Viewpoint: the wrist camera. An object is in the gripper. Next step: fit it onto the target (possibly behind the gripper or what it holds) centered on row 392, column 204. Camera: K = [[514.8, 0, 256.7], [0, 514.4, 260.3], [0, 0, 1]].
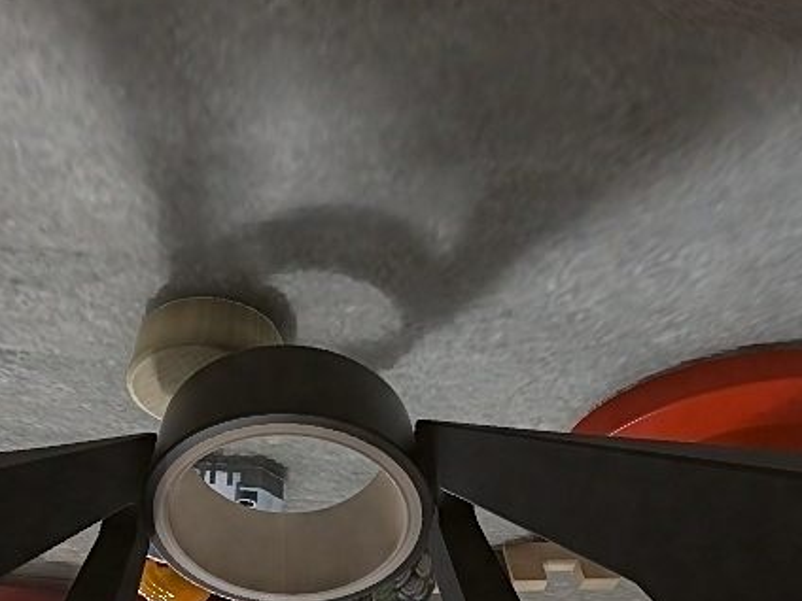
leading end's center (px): (285, 445)
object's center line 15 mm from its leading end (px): (285, 513)
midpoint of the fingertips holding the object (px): (285, 460)
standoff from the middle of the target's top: 8.4 mm
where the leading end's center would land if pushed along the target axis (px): (285, 407)
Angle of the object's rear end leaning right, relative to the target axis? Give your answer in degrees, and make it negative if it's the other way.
-1
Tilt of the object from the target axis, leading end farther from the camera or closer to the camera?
farther
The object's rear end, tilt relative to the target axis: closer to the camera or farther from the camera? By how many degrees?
closer, 15°
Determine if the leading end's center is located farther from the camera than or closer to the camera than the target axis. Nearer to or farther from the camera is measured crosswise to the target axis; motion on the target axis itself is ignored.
farther
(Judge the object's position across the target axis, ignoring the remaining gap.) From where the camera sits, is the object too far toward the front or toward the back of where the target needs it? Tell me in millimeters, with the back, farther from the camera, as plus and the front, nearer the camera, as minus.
+3.5 mm
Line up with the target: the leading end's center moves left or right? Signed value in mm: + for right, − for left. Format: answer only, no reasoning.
-16.7
